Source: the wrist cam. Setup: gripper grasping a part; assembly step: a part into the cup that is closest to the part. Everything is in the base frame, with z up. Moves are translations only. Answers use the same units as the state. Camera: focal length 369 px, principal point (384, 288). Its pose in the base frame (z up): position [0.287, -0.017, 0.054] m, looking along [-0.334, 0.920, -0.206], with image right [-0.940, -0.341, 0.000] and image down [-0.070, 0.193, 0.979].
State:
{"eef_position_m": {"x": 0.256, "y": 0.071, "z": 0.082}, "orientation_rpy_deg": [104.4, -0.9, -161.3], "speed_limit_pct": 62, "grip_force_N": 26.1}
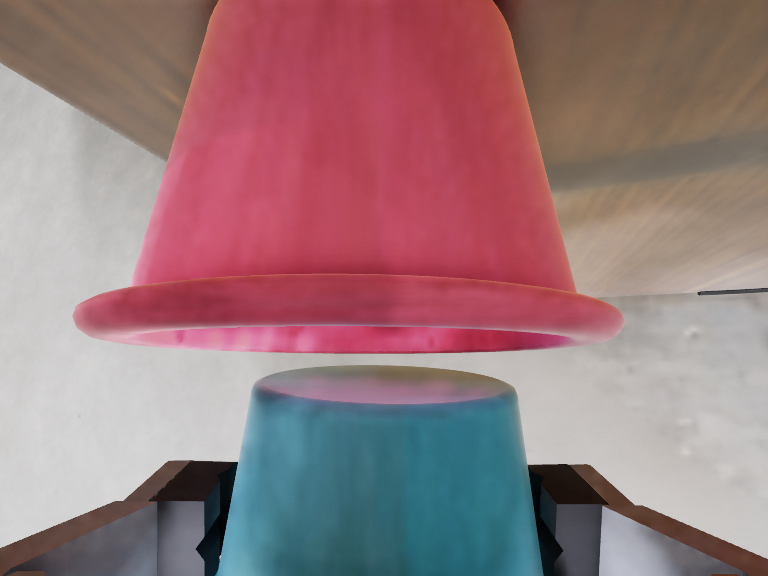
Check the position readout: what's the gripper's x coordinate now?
0.256 m
